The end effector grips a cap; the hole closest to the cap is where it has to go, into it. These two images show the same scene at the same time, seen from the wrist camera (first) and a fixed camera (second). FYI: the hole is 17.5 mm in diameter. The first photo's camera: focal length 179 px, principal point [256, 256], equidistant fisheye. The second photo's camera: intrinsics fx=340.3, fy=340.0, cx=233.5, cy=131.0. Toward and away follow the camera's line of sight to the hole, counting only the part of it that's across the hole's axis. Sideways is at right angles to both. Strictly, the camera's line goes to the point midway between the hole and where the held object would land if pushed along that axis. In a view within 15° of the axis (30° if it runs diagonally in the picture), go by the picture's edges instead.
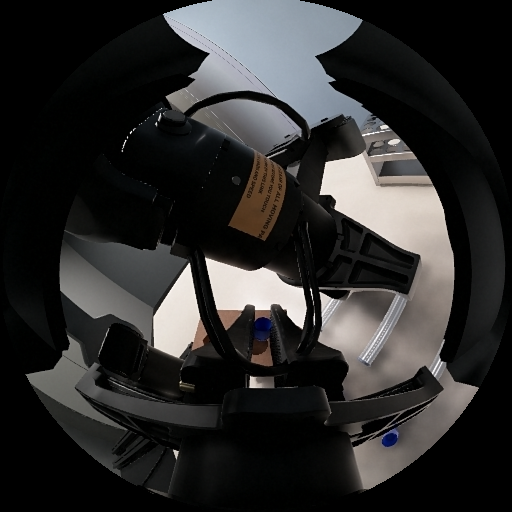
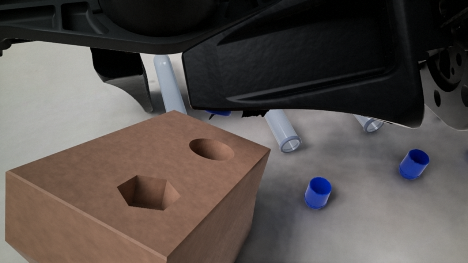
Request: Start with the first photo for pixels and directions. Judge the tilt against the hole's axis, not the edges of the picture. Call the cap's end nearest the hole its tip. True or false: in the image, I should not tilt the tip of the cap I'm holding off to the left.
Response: True

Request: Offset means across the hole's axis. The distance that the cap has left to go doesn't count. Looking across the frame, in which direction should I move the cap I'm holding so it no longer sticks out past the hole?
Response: To the left.

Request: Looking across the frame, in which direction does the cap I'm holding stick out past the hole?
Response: To the right.
